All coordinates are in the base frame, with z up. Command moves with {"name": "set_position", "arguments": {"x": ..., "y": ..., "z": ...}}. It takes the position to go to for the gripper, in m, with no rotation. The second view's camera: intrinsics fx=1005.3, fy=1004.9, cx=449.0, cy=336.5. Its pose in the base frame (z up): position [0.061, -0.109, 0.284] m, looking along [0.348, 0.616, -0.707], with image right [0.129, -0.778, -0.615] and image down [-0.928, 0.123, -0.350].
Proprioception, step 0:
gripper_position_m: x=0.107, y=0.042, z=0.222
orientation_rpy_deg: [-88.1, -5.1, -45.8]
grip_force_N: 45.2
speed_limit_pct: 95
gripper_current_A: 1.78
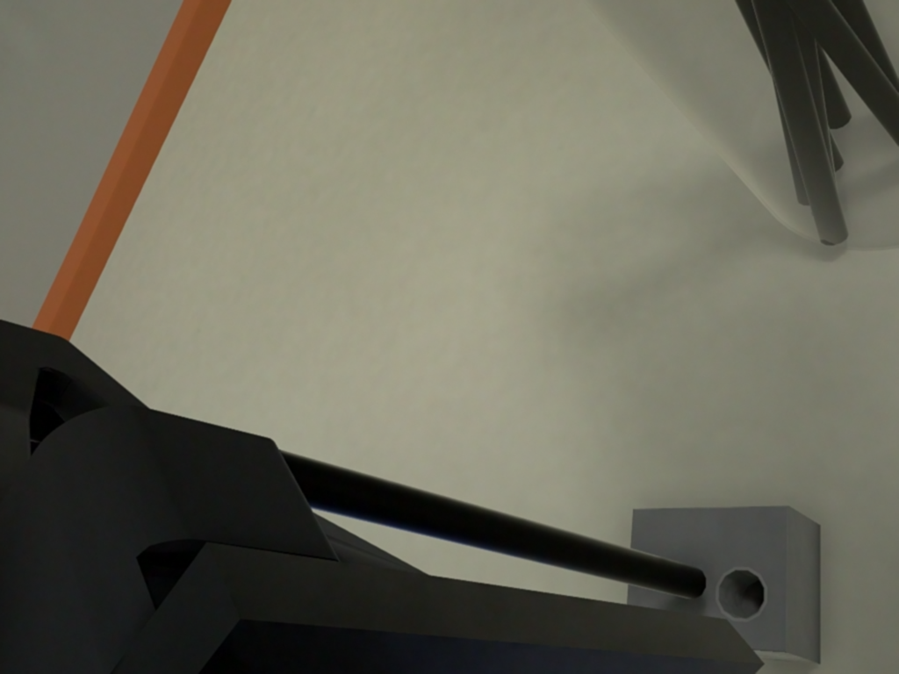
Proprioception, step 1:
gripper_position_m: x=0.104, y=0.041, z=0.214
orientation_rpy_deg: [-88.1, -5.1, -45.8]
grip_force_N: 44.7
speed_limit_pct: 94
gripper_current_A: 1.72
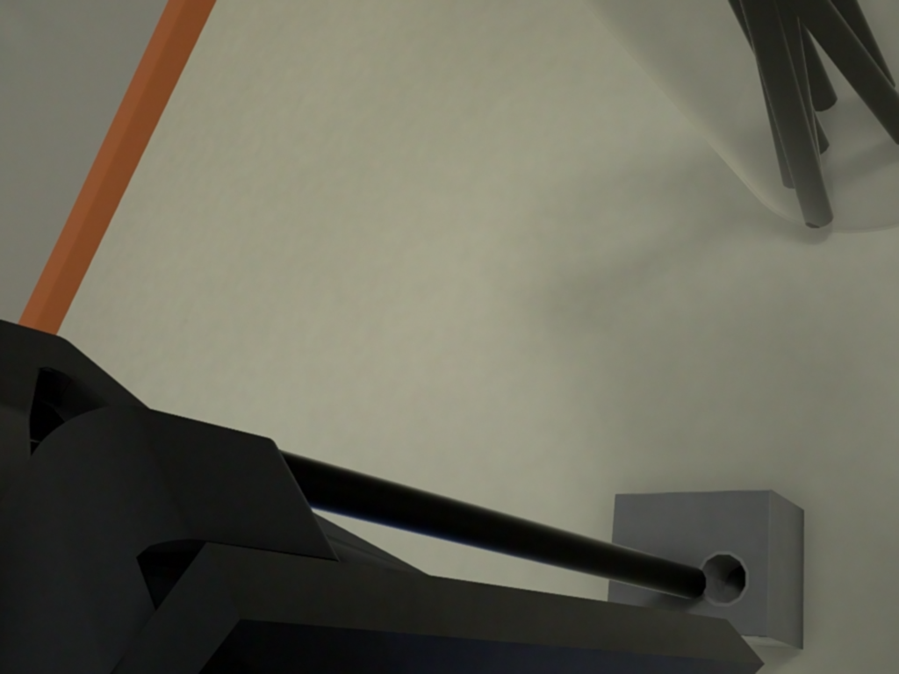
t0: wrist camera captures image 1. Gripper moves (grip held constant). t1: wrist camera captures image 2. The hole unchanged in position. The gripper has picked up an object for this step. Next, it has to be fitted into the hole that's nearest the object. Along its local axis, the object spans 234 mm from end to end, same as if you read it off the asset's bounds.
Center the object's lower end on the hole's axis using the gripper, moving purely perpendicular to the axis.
{"name": "set_position", "arguments": {"x": 0.106, "y": 0.034, "z": 0.214}}
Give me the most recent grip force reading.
44.7 N
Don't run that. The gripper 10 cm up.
{"name": "set_position", "arguments": {"x": 0.104, "y": 0.041, "z": 0.314}}
